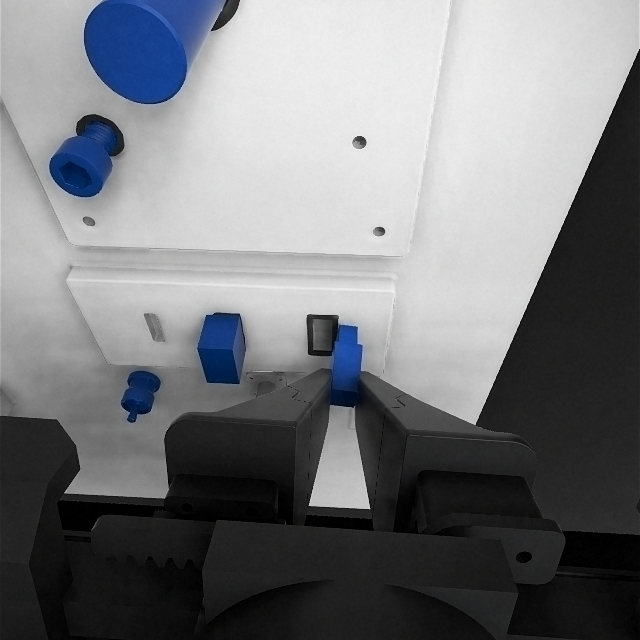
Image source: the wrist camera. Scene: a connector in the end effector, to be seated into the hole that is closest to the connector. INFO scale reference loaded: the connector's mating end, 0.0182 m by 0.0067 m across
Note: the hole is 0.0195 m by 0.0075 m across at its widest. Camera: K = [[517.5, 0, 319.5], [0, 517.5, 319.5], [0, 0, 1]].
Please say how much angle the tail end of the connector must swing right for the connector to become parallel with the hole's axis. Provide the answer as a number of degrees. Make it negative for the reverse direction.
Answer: 0

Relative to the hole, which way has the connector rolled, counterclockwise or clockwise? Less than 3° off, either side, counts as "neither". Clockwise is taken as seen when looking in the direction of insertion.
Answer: clockwise

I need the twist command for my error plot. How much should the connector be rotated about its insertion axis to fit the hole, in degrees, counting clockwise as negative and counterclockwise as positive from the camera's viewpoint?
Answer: 7°

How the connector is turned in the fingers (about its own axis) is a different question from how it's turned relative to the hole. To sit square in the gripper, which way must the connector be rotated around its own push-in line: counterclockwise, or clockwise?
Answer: It must be rotated counterclockwise, by 6 degrees.

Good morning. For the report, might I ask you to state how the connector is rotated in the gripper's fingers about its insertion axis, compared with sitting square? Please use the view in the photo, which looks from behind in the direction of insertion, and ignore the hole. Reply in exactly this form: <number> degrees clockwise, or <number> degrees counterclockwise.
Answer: 6 degrees clockwise

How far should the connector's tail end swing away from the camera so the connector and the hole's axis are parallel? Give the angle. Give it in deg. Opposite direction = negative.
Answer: 1

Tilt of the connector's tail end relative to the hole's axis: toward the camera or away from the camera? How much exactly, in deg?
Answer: toward, 1°

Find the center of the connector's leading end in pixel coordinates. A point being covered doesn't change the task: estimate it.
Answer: [344, 341]

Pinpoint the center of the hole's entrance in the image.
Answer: [322, 336]

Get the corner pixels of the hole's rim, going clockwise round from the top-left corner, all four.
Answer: [312, 318], [332, 319], [331, 352], [312, 351]

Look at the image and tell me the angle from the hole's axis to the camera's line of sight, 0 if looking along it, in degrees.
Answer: 50°

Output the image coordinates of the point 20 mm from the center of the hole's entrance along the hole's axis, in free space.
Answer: [319, 379]

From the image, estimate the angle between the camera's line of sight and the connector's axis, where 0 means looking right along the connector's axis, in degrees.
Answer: 49°

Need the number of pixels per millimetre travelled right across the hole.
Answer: 2.6

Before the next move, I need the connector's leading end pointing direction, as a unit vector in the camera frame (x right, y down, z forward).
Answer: [0.05, -0.73, 0.68]

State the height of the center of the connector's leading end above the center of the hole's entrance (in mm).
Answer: 2.3 mm

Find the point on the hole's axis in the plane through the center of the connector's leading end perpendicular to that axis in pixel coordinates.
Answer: [322, 341]

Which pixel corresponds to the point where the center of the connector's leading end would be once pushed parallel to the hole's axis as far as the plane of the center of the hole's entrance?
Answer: [344, 336]
